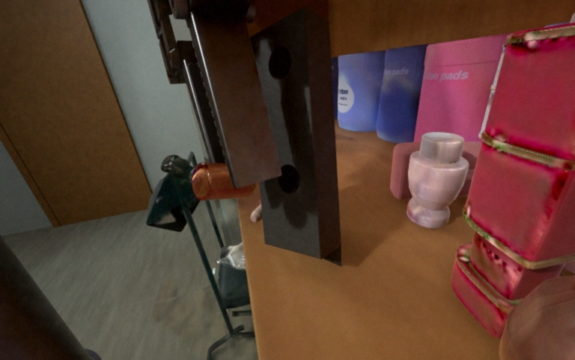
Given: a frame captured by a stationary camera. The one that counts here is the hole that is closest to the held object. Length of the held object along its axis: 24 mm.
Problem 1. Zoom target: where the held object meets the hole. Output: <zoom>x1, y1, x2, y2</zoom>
<zoom>170, 90, 340, 260</zoom>
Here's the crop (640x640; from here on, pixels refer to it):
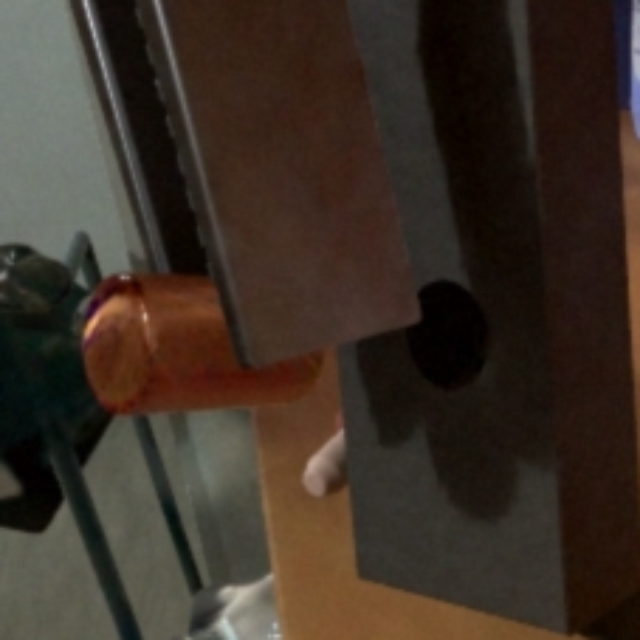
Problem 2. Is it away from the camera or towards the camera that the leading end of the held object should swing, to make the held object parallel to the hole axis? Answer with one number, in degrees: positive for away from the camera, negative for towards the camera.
0.0
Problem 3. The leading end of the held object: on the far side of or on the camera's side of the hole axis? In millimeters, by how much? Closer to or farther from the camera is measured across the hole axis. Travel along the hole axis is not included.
Far side, 3.4 mm
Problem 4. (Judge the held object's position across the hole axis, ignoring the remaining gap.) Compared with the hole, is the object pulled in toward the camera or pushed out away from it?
Pushed out
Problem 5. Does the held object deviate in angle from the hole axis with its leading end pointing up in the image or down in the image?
Down
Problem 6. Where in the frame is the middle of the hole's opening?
(445, 335)
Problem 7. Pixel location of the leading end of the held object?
(290, 342)
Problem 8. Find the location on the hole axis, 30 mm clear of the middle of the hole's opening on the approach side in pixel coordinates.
(287, 368)
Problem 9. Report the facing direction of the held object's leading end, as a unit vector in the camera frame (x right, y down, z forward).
[0.67, 0.00, 0.74]
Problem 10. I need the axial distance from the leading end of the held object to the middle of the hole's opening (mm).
26.0 mm
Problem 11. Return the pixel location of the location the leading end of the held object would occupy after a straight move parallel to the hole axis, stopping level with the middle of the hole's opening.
(425, 318)
